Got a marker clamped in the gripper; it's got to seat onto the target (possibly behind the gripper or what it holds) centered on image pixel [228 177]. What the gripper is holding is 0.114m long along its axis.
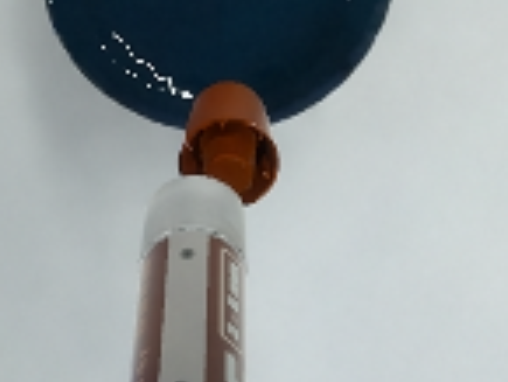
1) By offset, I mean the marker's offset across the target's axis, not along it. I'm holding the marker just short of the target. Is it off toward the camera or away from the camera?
It's off away from the camera.

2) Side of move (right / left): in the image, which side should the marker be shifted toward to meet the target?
Right

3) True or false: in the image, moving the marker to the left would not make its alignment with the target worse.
False

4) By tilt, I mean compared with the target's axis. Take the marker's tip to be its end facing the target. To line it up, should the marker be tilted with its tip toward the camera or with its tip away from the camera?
Tilt it 6° with its tip away from the camera.
